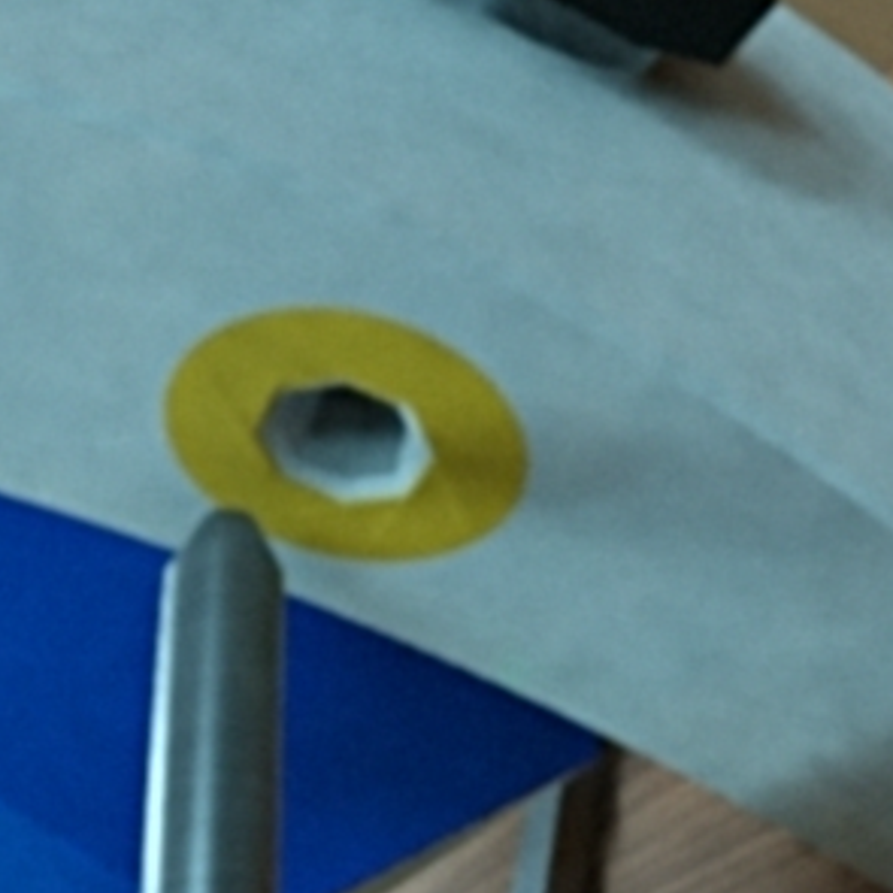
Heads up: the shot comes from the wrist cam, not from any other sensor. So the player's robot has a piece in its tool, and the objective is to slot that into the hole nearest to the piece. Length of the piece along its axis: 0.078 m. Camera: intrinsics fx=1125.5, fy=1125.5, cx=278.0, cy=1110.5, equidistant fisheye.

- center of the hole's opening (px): (342, 447)
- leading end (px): (229, 523)
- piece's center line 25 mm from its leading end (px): (213, 842)
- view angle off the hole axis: 46°
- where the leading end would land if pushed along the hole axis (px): (251, 460)
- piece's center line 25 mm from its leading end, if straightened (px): (128, 831)
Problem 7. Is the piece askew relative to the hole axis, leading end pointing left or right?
left
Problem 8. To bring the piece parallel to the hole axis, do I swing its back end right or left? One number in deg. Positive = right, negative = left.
-12
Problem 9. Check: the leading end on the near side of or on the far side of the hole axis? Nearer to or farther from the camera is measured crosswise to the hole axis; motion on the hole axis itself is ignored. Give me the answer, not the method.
far side
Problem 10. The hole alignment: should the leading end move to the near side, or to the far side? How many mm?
near side, 4.2 mm
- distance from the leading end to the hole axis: 7.2 mm
